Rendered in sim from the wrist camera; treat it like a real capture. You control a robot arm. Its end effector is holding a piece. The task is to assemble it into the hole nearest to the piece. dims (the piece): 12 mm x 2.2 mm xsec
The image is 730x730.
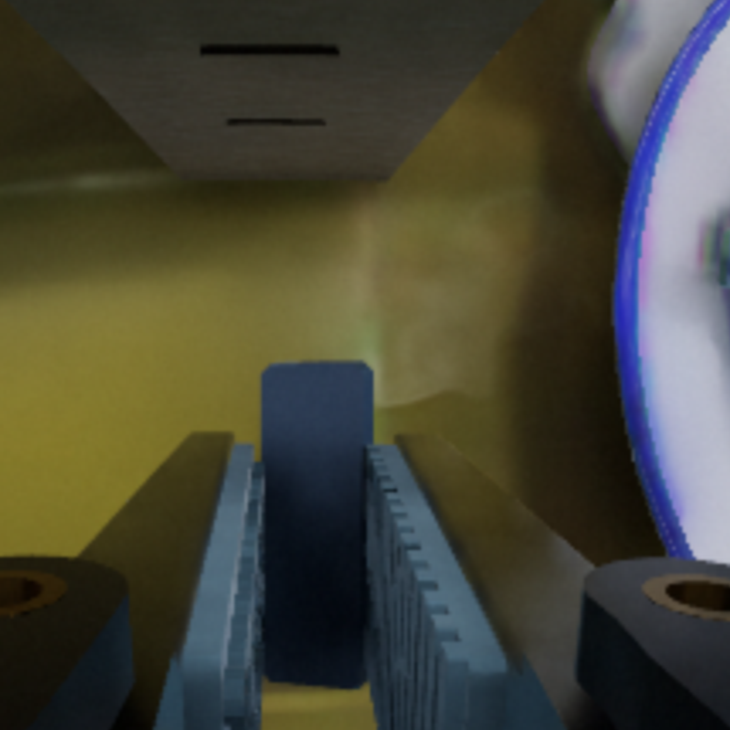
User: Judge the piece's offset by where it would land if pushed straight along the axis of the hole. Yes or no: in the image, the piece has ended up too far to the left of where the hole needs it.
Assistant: No
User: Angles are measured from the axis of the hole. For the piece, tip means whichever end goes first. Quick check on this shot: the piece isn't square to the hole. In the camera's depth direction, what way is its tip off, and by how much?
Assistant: Away from the camera, 7°
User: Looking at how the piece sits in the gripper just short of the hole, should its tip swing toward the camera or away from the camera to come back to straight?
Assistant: Its tip should swing 7° toward the camera.
